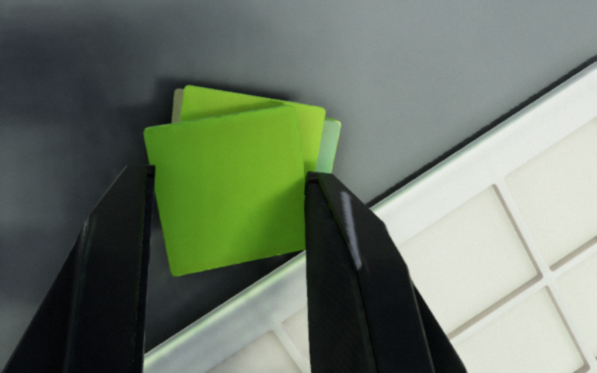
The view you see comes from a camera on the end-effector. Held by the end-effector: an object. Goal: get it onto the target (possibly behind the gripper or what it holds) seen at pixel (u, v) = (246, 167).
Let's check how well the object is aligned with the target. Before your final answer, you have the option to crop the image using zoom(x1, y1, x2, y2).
zoom(60, 0, 420, 360)
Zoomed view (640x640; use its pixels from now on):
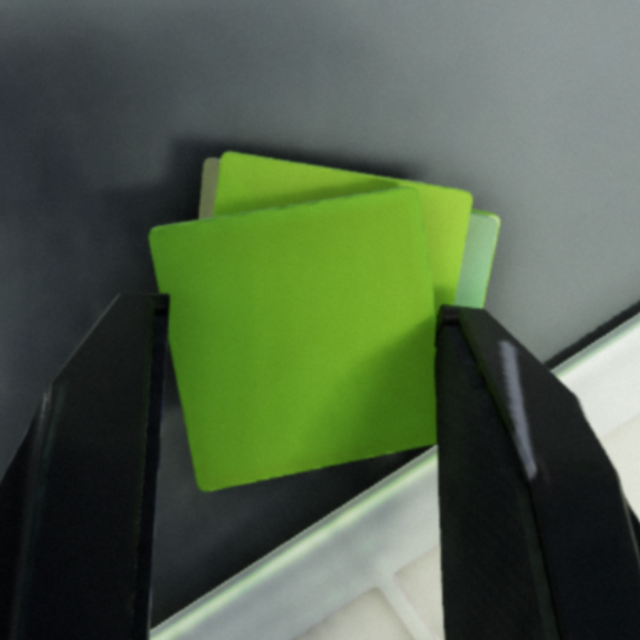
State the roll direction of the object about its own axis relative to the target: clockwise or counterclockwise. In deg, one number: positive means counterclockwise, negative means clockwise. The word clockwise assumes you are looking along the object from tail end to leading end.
+18
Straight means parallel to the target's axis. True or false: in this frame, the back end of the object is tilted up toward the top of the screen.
True
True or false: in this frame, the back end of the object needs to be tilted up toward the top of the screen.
False
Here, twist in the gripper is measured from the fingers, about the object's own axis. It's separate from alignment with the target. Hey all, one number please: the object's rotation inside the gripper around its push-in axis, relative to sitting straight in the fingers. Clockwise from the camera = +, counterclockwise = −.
-15°
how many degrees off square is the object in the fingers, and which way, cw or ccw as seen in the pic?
15° ccw
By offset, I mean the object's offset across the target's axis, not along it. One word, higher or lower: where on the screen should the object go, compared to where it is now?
higher
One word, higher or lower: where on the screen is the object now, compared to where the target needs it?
lower
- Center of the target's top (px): [331, 297]
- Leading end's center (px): [304, 334]
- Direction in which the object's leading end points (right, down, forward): [-0.22, -0.16, 0.96]
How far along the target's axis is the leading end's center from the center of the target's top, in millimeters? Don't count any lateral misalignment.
Hard to tell from nearly end-on: probably 2 to 15 mm. A side view would help.
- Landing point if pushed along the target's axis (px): [301, 326]
